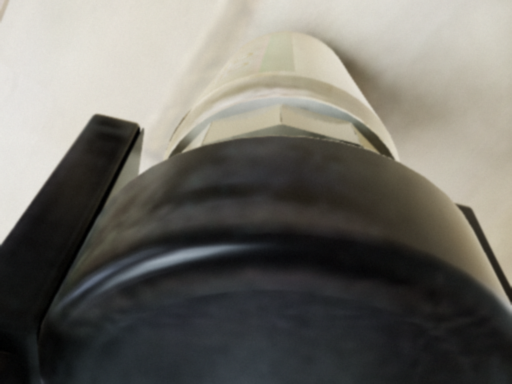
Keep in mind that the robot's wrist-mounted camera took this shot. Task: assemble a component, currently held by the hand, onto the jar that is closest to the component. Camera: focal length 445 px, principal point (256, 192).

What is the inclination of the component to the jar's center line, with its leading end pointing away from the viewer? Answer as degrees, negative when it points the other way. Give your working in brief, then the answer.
If it were straight, the component would be seen about 39° from end-on
It's seen about 50° from end-on
Its rear end leans 50 - 39 = 11° away from the viewer, so its leading end points toward the viewer
So: -11
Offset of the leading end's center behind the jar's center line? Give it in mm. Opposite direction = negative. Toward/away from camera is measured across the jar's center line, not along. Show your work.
Leading end at (277, 296), jar at (278, 261)
Gap along the axis ≈ 11.2 mm
Pushed straight on, it lands at (277, 249)
Its miss has a component of 11.6 px toward the viewer
Scale that way ≈ 5.54 px/mm
Offset = 11.6 / 5.54 = 2.1 mm
So: -2.1
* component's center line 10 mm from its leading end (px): (277, 367)
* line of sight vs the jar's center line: 34°
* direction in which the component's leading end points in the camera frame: [0.05, -0.59, 0.80]
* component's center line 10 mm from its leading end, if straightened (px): (277, 356)
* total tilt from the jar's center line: 11°
